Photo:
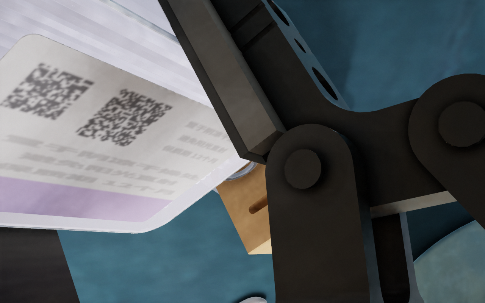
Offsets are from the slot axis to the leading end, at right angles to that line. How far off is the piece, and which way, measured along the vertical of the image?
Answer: 7.6 mm toward the top

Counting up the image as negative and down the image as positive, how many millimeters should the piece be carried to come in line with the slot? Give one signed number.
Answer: +7.6 mm

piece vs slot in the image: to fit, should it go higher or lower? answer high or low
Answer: low

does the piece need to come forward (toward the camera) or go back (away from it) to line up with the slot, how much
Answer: forward, 6.7 mm
